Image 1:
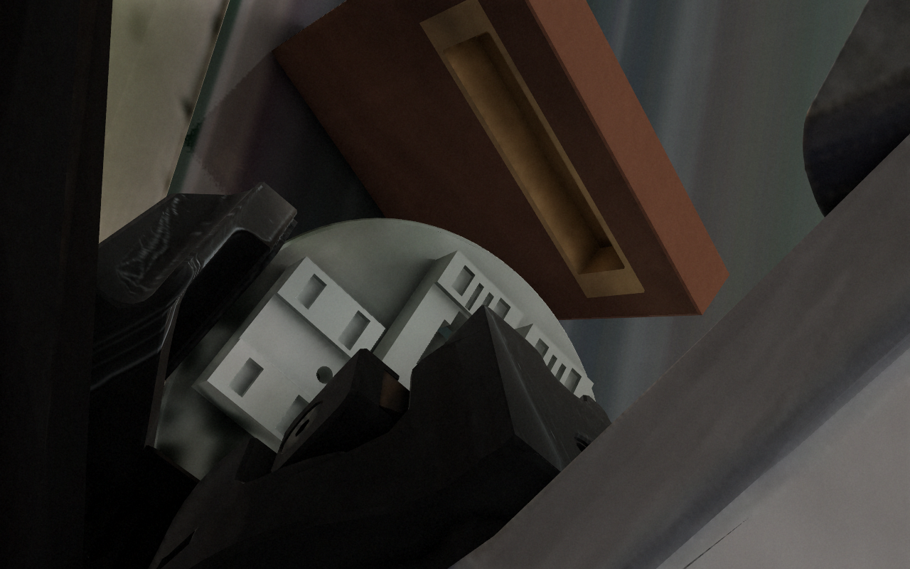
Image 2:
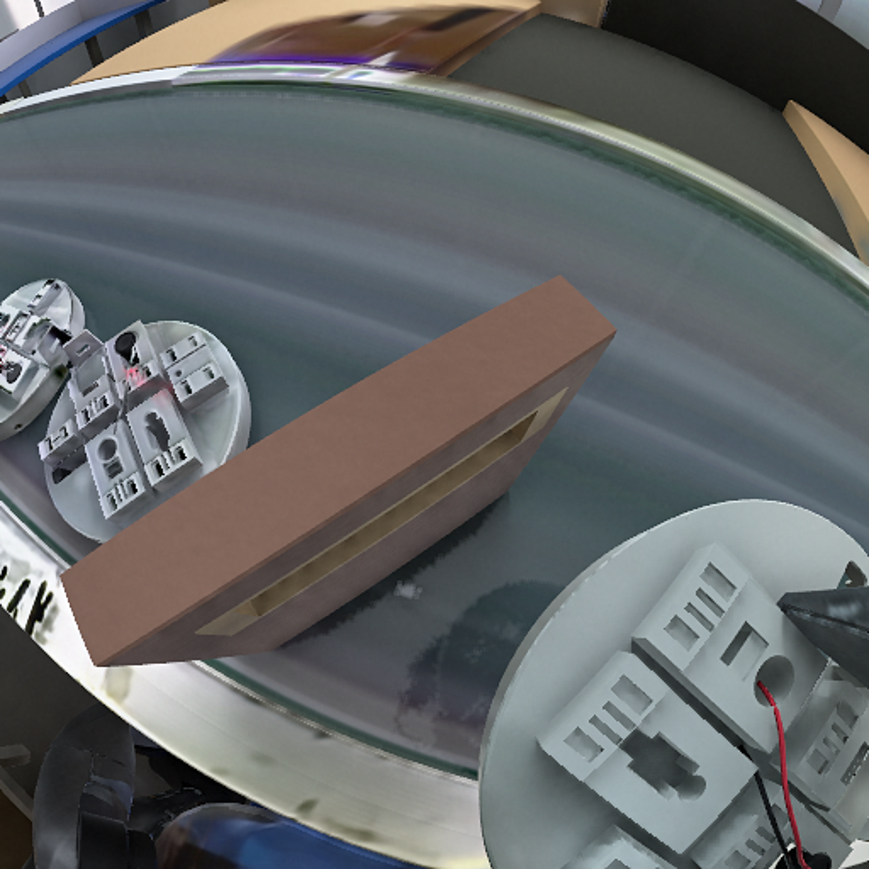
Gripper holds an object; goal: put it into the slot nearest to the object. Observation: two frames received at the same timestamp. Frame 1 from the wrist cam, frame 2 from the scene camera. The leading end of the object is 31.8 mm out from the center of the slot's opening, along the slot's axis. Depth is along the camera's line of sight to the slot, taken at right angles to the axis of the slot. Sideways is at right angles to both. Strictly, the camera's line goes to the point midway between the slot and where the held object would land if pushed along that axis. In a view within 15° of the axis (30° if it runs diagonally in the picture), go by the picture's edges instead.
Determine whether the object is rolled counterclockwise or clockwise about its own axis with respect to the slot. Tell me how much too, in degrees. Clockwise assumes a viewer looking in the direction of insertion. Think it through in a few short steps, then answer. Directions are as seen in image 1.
Across its leading end, its midline runs from [477, 253] to [544, 321]
Matched to the slot, that would run from [482, 251] to [539, 322]
So it's rolled about 8° counterclockwise
So: 8 deg counterclockwise
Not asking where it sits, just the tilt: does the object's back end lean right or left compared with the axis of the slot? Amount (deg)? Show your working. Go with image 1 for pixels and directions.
Leading end at [511, 288]
10 mm back along its center line: [493, 318]
If it were straight, that would be at [487, 315]
The difference has a component of 6.6 px right
At about 4.28 px/mm, that's 6.6 / 4.28 = 1.5 mm
Its back end leans asin(1.5 / 10) = 9° that way, so its leading end points left
So: 9 deg right
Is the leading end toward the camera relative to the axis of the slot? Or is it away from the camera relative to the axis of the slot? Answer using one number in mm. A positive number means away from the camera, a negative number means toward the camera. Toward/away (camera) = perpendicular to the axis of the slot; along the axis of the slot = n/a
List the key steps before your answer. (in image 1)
Image 1: leading end at [511, 288], slot at [536, 163]
Image 2: leading end at [562, 595], slot at [395, 518]
Let g be the gap along the axis, d the offset away from image 1's camera, and s the offset to the right in image 1
s ≈ 16.5 mm
In image 1 it looks 25.2 mm out along the axis: 0.76 g + 0.65 d - 0.03 s = 25.2
In image 2 it looks 30.6 mm out along the axis: 0.98 g + 0.19 d - 0.06 s = 30.6
Solving: g = 31.8 mm, d = 2.4 mm
So: 2.4
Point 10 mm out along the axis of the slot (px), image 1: [515, 185]
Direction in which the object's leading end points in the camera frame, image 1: [0.46, -0.72, 0.52]
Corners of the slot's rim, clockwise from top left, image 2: [229, 613], [541, 407], [520, 441], [259, 616]
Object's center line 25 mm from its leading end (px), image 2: [651, 676]
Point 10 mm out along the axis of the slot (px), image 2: [425, 559]
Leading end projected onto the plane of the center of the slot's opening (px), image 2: [462, 467]
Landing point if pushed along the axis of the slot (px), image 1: [579, 210]
